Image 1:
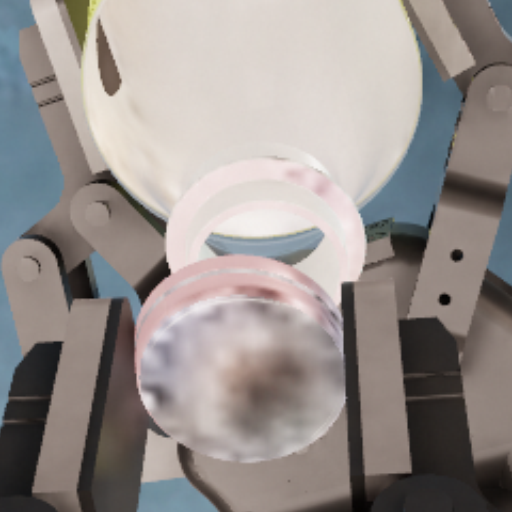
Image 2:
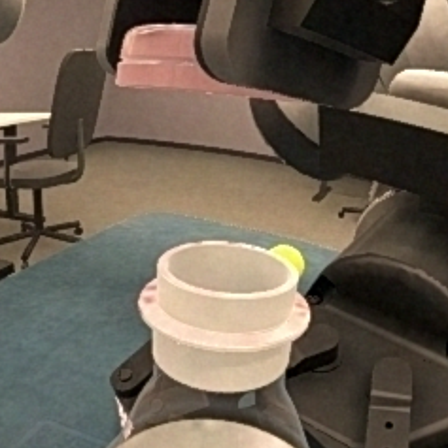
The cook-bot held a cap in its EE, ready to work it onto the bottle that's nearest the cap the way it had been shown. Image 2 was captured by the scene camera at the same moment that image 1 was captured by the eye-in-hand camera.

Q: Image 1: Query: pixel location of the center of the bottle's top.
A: (267, 272)
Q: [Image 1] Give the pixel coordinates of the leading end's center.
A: (241, 345)
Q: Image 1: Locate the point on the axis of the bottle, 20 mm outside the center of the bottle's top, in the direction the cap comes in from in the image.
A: (265, 347)
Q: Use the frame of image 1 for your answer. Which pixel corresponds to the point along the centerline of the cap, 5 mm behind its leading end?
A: (239, 367)
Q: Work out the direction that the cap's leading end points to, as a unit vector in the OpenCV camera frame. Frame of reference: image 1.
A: [0.06, -0.59, 0.80]
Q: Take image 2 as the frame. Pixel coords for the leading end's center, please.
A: (216, 90)
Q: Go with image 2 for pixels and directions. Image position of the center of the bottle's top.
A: (228, 264)
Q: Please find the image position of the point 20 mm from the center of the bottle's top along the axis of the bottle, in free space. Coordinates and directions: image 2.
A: (241, 152)
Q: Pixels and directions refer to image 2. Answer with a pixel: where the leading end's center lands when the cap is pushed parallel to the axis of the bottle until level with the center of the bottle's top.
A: (198, 276)
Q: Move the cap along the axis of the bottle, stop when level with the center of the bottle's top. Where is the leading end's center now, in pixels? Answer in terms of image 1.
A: (247, 231)
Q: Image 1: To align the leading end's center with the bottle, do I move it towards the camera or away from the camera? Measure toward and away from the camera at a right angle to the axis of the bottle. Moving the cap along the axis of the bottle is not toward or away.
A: Away
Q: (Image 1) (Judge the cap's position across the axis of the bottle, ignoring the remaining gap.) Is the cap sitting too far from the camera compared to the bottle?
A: No
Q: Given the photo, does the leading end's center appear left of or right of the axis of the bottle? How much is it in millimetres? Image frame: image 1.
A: Left, 3 mm
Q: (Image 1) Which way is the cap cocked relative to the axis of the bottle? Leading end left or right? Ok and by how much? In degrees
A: Right, 1°
